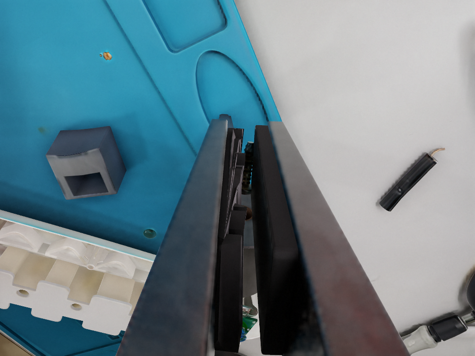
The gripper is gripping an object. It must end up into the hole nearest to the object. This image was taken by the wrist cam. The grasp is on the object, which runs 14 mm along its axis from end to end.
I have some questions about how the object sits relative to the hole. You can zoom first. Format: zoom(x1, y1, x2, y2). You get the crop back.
zoom(160, 120, 300, 260)
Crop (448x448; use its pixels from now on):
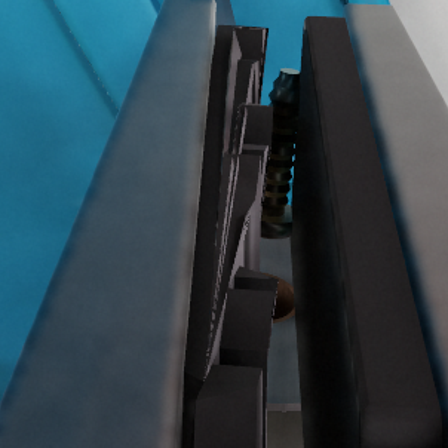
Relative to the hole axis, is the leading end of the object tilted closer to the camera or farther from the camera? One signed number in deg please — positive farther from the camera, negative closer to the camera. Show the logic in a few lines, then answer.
If it were straight, the object would be seen about 54° from end-on
It's seen about 65° from end-on
Its tail end leans 65 - 54 = 11° farther from the camera, so its leading end points closer to the camera
Answer: -11
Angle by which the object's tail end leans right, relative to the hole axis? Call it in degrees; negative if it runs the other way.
-2
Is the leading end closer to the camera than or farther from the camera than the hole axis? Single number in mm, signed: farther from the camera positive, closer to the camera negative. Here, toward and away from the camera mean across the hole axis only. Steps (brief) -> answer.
Leading end at x=266, y=232, hole at x=257, y=296
Gap along the axis ≈ 8.8 mm
Pushed straight in, it lands at x=250, y=314
Its miss has a component of 18.7 px closer to the camera
Scale that way ≈ 7.45 px/mm
Offset = 18.7 / 7.45 = 2.5 mm
Answer: -2.5
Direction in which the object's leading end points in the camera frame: [-0.14, 0.91, 0.39]
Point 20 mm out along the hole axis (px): x=297, y=98
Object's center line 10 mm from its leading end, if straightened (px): x=287, y=127
